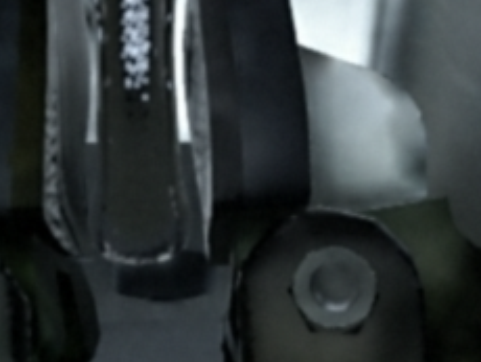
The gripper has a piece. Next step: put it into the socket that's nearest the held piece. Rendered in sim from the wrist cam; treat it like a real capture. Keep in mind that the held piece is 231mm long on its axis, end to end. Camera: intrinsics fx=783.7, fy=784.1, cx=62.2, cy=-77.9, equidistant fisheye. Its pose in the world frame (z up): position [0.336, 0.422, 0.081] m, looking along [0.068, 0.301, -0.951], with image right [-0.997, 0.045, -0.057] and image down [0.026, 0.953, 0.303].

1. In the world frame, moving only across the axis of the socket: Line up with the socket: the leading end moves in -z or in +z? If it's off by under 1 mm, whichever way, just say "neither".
+z
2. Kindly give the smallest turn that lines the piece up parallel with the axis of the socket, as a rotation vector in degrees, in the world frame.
[2, -1, -1]
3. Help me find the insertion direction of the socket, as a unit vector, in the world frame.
[0.00, 0.88, -0.47]
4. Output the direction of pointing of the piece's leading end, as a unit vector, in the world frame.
[-0.02, 0.86, -0.50]
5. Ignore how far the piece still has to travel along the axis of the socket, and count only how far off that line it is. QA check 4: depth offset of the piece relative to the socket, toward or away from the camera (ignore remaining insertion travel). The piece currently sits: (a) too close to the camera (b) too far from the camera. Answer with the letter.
b
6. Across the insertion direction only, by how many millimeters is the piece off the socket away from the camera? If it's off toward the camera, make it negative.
+3 mm
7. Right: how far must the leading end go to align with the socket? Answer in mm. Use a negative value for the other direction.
6
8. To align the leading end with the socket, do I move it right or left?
right
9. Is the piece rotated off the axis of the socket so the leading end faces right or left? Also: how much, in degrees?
right, 1.1 degrees
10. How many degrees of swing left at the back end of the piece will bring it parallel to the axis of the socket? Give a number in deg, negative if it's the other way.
-1.1
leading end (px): [140, 248]
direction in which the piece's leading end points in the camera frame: [0.09, 0.67, 0.74]
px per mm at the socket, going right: 4.4
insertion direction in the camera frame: [0.07, 0.70, 0.71]
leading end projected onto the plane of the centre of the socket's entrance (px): [139, 259]
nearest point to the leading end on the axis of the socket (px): [167, 264]
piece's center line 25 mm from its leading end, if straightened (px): [142, 204]
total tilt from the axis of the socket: 2.7 degrees
